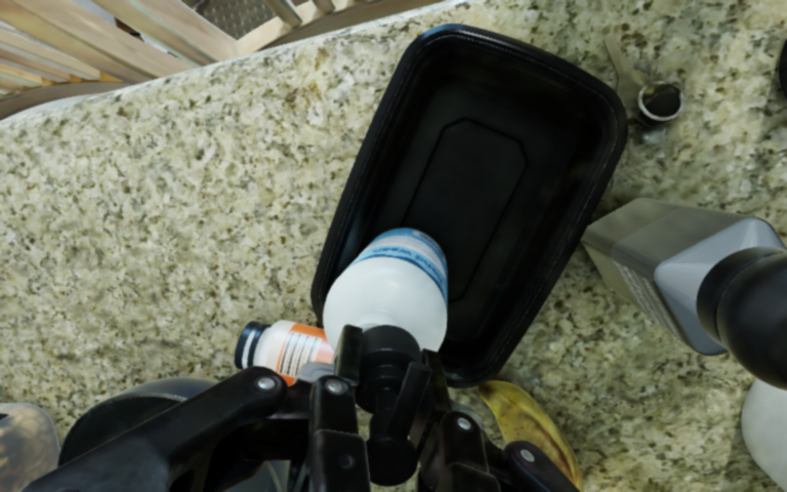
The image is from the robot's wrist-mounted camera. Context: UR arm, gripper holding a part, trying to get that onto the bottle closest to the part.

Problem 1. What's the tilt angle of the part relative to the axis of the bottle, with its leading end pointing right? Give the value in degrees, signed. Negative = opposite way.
-10

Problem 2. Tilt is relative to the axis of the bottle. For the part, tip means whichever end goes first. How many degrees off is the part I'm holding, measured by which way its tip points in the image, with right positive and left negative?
-10°

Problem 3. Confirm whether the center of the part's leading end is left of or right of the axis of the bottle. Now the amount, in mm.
right, 6 mm

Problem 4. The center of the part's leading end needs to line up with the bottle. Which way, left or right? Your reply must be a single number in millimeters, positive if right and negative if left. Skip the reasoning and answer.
-6

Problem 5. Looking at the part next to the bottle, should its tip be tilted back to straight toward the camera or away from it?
Its tip should be tilted back away from the camera.

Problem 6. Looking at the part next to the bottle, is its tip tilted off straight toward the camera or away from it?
Its tip is tilted off toward the camera.

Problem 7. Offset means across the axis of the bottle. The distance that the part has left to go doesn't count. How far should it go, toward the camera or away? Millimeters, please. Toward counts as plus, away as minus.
-9 mm

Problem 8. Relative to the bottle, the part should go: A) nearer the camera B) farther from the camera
B
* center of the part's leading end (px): (386,355)
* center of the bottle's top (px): (372,348)
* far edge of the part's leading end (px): (375,384)
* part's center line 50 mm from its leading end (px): (388,451)

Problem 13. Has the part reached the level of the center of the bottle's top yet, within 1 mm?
no
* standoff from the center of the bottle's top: 20 mm
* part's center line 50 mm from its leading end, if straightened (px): (361,435)
